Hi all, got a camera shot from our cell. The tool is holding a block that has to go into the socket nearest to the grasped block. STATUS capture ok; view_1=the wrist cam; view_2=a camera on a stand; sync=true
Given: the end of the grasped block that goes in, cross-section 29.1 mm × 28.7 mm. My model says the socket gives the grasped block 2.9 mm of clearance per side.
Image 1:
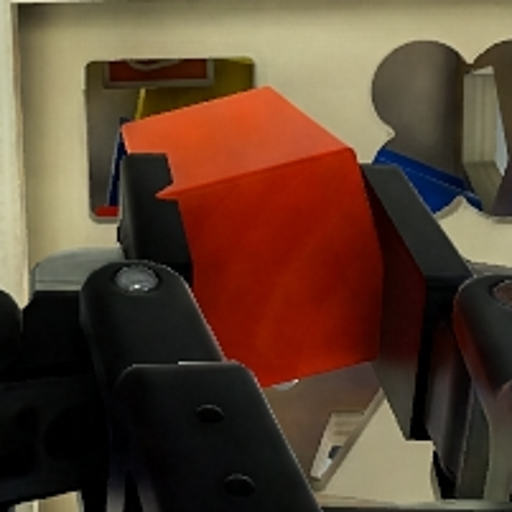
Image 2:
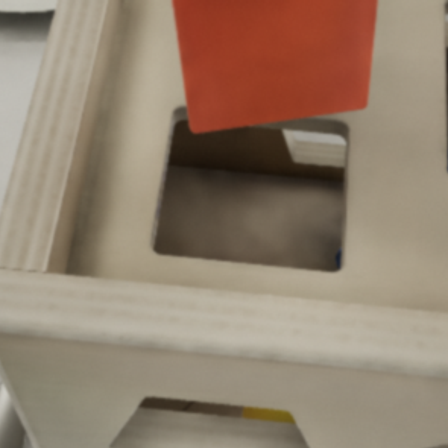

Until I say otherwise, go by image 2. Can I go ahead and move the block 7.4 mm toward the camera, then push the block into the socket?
No. Tilt the block's back end 5 degrees right and 4 degrees toward the camera, pivoting on its leading end. Turn it 14 degrees clockwise, as seen from its back end. Then make that move, and push it straight in.
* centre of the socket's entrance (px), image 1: (171, 141)
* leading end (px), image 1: (215, 178)
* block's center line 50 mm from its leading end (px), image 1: (260, 255)
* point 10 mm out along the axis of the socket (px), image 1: (172, 155)
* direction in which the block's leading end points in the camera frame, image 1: [0.00, -0.08, 1.00]
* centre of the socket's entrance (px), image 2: (254, 184)
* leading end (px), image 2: (266, 63)
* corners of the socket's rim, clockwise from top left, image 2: (174, 105), (349, 122), (343, 272), (149, 253)
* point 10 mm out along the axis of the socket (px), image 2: (257, 151)
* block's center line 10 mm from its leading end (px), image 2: (264, 15)
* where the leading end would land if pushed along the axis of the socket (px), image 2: (258, 153)
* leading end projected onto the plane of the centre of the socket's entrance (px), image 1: (207, 141)

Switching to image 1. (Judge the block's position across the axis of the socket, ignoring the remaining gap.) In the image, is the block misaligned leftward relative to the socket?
No

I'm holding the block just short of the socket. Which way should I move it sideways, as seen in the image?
Left.
